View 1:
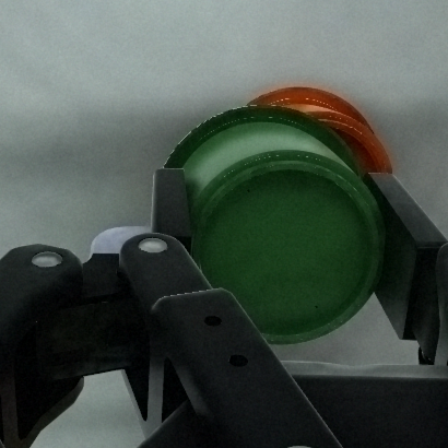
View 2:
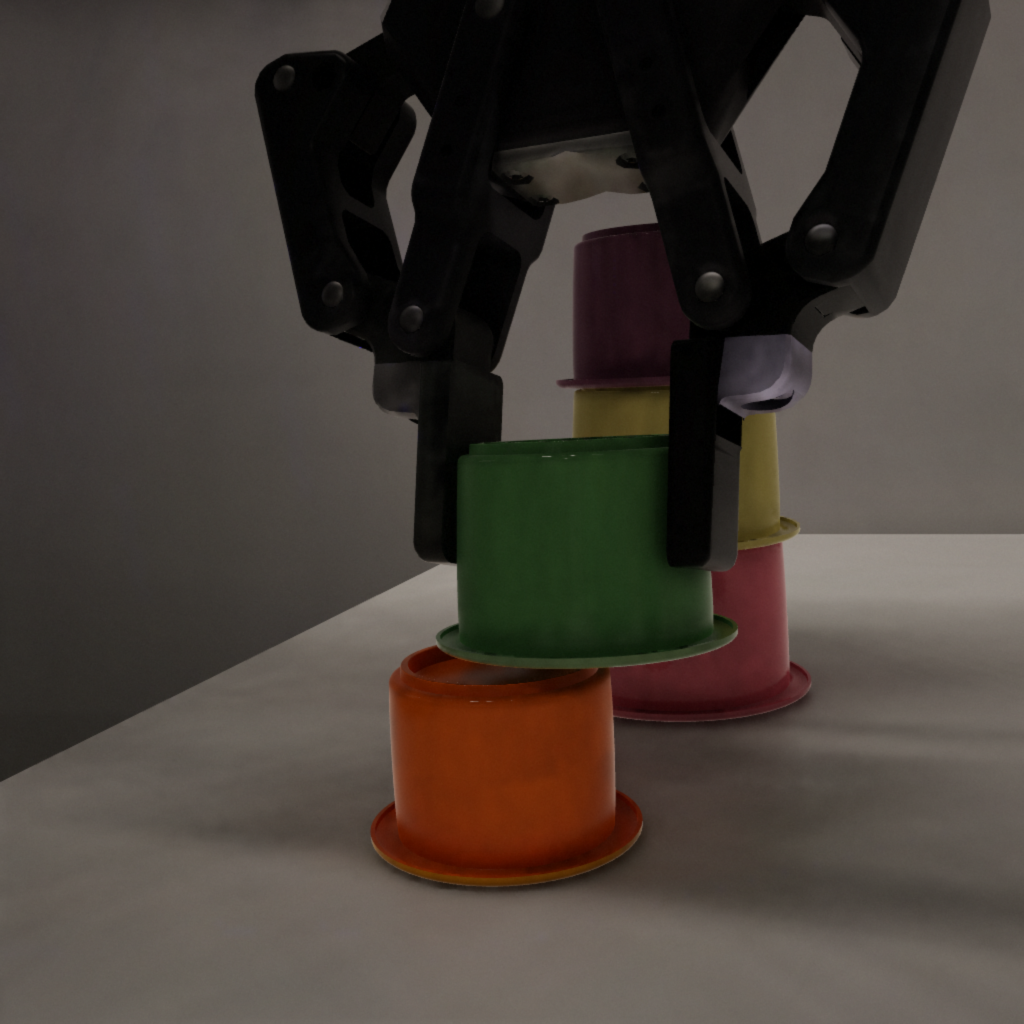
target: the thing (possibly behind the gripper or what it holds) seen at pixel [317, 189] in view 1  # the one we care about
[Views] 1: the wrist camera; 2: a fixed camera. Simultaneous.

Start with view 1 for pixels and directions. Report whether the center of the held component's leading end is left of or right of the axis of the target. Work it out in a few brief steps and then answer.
Leading end at (258, 209), target at (317, 189)
Gap along the axis ≈ 3.3 mm
Pushed straight on, it lands at (257, 206)
Its miss has a component of 60.0 px left
Scale that way ≈ 3.83 px/mm
Offset = 60.0 / 3.83 = 15.7 mm
Final answer: Left
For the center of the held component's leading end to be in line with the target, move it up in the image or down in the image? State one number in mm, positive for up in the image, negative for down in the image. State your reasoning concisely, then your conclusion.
Leading end at (258, 209), target at (317, 189)
Gap along the axis ≈ 3.3 mm
Pushed straight on, it lands at (257, 206)
Its miss has a component of 17.5 px down in the image
Scale that way ≈ 3.72 px/mm
Offset = 17.5 / 3.72 = 4.7 mm
Final answer: +4.7
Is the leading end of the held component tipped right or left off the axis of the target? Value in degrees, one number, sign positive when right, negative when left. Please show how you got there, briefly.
Leading end at (258, 209)
30 mm back along its center line: (279, 244)
If it were straight, that would be at (276, 238)
The difference has a component of 3.4 px right
At about 4.61 px/mm, that's 3.4 / 4.61 = 0.7 mm
Its rear end leans asin(0.7 / 30) = 1° that way, so its leading end points left
Final answer: -1
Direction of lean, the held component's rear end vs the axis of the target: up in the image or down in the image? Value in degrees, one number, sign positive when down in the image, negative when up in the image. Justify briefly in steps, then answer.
Leading end at (258, 209)
30 mm back along its center line: (279, 244)
If it were straight, that would be at (276, 238)
The difference has a component of 6.4 px down in the image
At about 4.44 px/mm, that's 6.4 / 4.44 = 1.4 mm
Its rear end leans asin(1.4 / 30) = 3° that way, so its leading end points up in the image
Final answer: +3
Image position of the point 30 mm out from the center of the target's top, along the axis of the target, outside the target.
(346, 214)
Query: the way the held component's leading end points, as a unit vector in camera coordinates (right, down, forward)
[0.02, -0.21, 0.98]
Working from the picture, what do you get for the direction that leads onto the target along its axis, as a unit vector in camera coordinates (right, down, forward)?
[0.05, -0.16, 0.99]
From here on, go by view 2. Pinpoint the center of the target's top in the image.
(498, 658)
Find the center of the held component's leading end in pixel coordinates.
(586, 640)
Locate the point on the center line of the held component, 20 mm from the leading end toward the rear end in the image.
(581, 531)
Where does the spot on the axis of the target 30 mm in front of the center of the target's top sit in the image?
(491, 498)
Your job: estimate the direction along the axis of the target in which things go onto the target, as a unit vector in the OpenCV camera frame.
[0.05, 0.99, 0.12]
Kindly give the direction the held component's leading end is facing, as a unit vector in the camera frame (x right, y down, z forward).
[0.05, 1.00, 0.07]
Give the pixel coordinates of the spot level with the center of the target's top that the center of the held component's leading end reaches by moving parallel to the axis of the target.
(586, 657)
